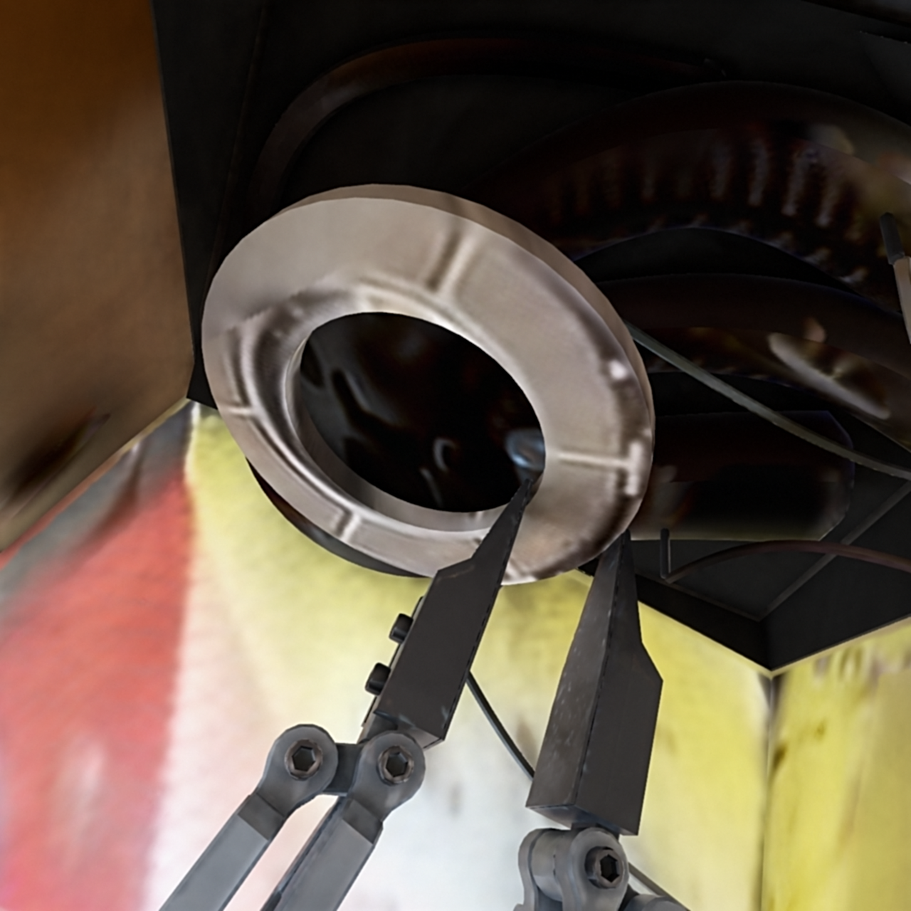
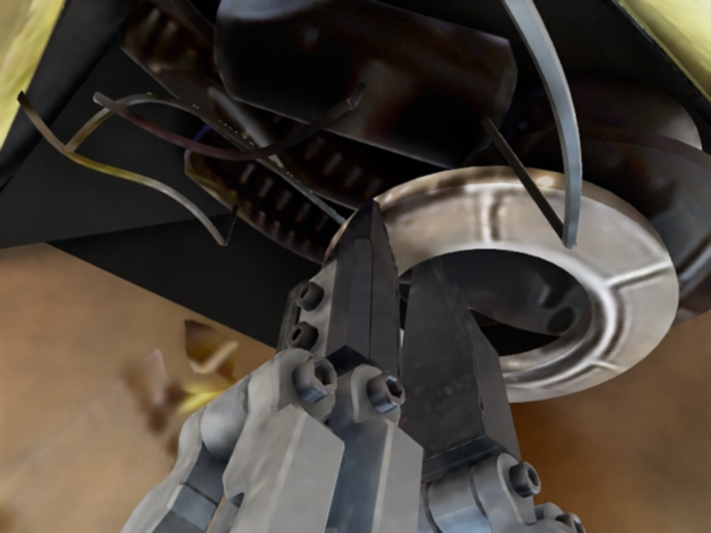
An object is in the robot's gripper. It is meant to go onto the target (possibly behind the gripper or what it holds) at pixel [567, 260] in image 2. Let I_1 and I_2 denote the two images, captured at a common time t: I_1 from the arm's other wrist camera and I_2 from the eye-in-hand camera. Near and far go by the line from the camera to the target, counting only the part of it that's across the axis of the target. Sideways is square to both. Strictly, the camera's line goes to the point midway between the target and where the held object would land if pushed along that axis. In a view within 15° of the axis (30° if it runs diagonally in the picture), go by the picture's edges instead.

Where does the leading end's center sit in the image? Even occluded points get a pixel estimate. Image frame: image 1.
[420, 418]
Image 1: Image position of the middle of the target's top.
[384, 456]
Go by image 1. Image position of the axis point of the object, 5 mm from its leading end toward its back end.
[412, 432]
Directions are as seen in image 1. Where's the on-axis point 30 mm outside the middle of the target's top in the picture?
[341, 525]
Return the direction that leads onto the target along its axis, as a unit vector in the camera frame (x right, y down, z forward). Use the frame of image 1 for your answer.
[0.24, -0.52, 0.82]
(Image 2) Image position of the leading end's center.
[481, 303]
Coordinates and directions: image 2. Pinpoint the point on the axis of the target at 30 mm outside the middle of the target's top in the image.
[562, 348]
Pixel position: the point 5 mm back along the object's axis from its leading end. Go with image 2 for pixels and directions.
[481, 315]
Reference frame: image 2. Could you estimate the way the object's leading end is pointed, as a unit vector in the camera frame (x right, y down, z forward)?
[0.15, -0.72, 0.67]
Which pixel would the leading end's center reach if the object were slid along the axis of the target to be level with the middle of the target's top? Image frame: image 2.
[486, 271]
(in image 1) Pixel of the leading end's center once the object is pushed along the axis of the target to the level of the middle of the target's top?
[434, 394]
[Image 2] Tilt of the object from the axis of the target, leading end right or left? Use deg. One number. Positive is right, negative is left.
-9
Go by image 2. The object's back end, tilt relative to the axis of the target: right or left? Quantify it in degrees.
Right, 9°
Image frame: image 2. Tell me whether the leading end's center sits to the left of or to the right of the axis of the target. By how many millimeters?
Left, 23 mm
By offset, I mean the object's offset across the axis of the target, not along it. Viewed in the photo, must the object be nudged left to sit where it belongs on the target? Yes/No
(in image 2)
No
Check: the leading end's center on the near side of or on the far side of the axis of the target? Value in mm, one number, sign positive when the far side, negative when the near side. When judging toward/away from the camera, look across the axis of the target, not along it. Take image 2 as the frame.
10
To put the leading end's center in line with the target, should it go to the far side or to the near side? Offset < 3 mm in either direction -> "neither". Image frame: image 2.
Near side
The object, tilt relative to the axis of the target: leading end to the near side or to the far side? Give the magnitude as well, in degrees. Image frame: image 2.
Far side, 6°
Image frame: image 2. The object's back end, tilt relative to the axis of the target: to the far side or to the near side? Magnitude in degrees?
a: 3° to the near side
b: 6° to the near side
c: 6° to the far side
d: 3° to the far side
b
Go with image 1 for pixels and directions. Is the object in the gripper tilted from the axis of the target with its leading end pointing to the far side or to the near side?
Near side
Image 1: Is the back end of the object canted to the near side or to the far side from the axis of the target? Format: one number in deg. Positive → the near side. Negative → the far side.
-11
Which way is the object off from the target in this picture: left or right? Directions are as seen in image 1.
right
